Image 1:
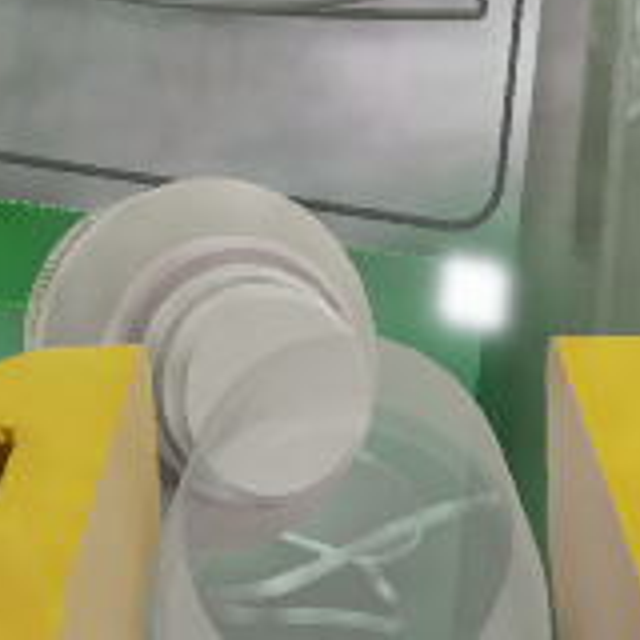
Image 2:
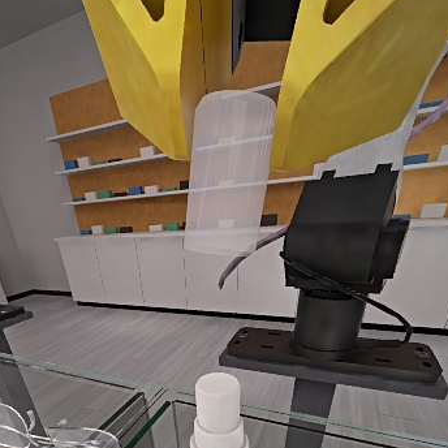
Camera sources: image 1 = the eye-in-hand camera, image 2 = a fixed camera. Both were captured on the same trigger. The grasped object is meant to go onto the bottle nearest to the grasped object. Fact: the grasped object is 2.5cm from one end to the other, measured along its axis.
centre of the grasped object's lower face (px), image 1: [347, 514]
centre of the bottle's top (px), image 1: [273, 394]
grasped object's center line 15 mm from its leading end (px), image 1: [346, 576]
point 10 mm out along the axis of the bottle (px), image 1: [291, 403]
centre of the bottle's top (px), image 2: [217, 382]
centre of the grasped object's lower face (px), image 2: [218, 251]
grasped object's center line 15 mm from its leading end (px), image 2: [229, 171]
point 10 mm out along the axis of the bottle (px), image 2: [217, 350]
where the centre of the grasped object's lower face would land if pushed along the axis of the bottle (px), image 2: [219, 375]
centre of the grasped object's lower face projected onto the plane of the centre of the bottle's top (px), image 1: [275, 458]
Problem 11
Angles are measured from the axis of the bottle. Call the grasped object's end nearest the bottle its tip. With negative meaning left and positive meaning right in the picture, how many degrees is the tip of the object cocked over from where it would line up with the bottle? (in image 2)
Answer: -9°
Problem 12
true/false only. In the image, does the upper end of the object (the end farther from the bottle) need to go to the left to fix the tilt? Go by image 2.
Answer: true
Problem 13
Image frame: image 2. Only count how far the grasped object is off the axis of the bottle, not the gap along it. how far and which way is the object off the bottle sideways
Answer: 0.6 mm right
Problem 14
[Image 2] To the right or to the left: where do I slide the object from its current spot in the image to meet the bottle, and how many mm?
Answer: To the left, 0.6 mm
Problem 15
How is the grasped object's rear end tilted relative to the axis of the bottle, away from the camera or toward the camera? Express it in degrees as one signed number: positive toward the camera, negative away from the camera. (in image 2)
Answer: -2
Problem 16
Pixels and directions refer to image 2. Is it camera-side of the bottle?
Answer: No.
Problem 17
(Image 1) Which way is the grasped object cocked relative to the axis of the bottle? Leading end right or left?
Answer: right
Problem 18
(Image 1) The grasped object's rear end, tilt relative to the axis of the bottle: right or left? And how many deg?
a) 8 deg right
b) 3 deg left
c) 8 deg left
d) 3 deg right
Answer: c
